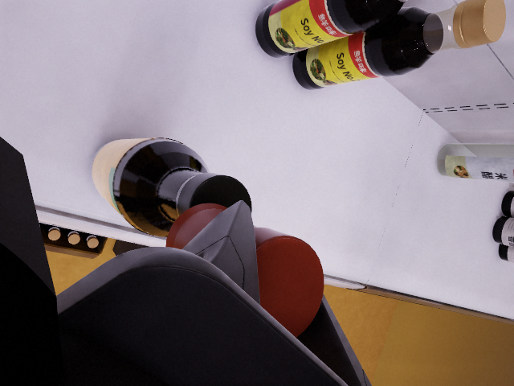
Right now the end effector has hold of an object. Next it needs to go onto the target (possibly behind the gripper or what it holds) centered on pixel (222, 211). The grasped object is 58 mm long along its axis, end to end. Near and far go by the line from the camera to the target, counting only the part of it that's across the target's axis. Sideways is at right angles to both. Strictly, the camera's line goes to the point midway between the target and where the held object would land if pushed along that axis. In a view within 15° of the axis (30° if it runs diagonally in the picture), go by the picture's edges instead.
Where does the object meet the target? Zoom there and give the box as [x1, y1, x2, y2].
[140, 90, 410, 360]
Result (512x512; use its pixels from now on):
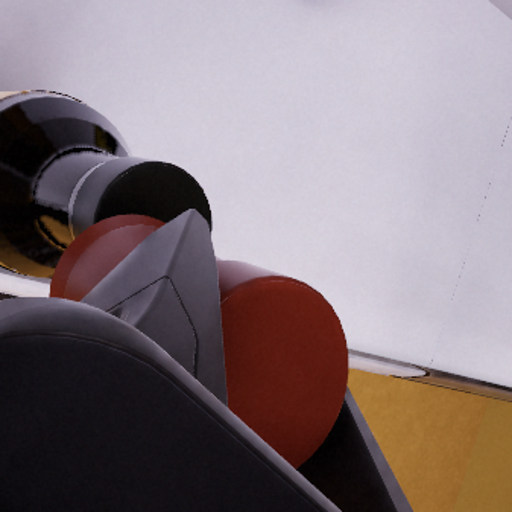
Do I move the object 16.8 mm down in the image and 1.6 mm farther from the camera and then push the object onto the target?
No. That move goes the wrong way. Swing the object's rear end 3° farther from the camera, pivoting on its leading end. Move the object 16.8 mm up in the image and 1.6 mm farther from the camera. Then push it straight on.
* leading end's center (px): (130, 297)
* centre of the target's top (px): (156, 229)
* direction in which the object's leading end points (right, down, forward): [-0.50, -0.10, 0.86]
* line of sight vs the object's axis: 26°
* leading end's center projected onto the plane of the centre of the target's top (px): (116, 288)
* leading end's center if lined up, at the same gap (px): (171, 236)
